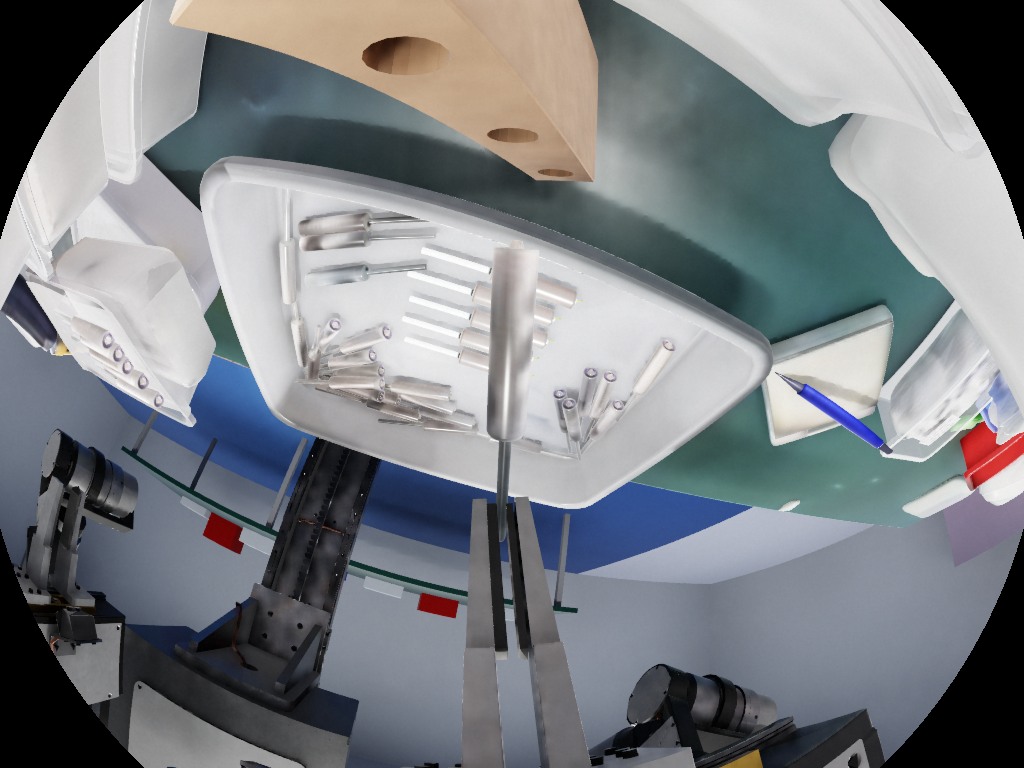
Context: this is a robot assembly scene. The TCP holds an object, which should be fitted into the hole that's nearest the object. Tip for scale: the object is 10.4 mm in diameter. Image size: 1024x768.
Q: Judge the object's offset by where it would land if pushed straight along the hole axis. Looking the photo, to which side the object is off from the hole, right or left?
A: Right
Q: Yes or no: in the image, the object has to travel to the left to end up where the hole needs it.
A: Yes
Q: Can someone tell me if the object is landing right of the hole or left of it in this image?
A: It's landing right of it.
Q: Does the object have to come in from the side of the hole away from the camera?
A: Yes
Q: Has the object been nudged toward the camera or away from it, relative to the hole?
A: Away from it
